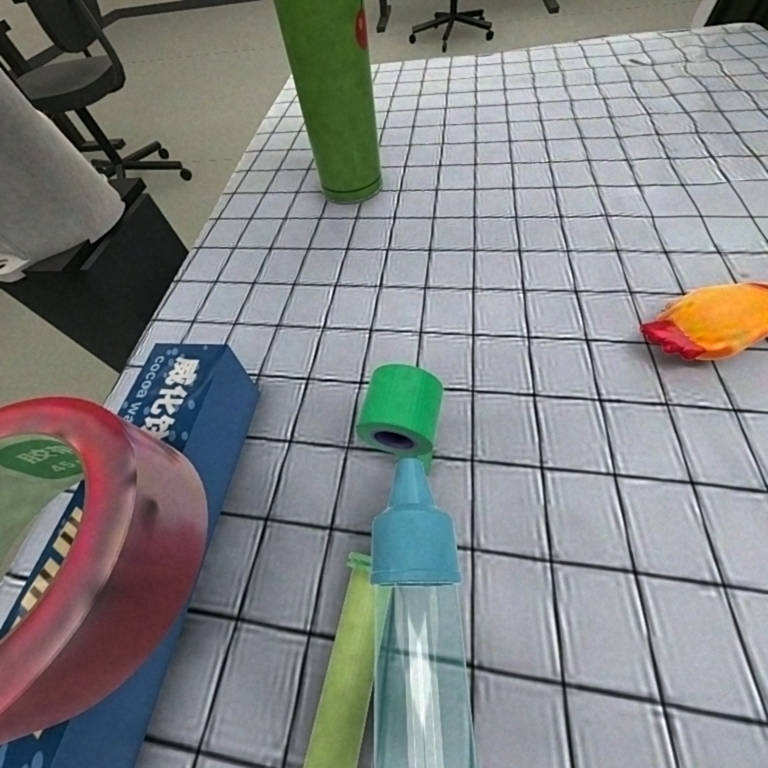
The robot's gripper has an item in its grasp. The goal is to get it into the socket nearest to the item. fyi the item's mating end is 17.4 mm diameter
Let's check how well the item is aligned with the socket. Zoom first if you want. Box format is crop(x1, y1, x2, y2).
crop(310, 390, 510, 590)
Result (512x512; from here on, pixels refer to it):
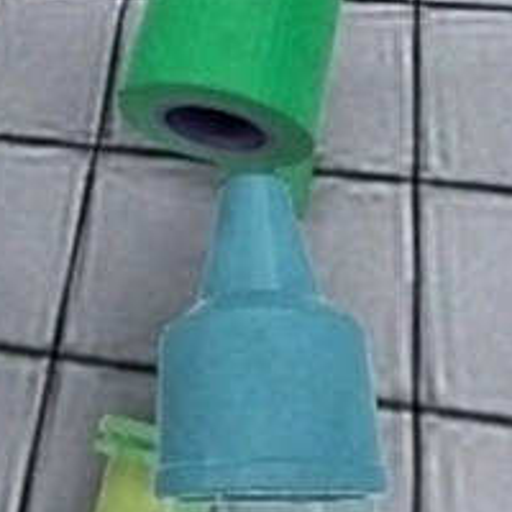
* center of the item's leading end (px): x=254, y=183
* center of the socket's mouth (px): x=214, y=128
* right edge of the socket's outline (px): x=266, y=141
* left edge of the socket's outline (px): x=162, y=116
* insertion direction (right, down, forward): [0.23, -0.84, 0.49]
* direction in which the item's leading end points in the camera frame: [-0.01, -0.84, 0.54]
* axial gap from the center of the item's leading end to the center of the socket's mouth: 10.0 mm
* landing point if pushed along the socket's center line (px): x=265, y=130
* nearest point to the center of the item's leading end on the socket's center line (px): x=202, y=179
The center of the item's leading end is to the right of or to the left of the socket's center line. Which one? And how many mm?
right, 9.2 mm
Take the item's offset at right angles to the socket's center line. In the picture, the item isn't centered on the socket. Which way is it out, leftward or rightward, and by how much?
Rightward, 9.2 mm
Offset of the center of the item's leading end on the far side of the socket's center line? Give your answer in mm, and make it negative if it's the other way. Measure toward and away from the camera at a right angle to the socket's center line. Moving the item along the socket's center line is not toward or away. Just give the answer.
-5.2
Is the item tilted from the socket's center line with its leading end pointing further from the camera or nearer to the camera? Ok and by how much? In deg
further, 3 deg
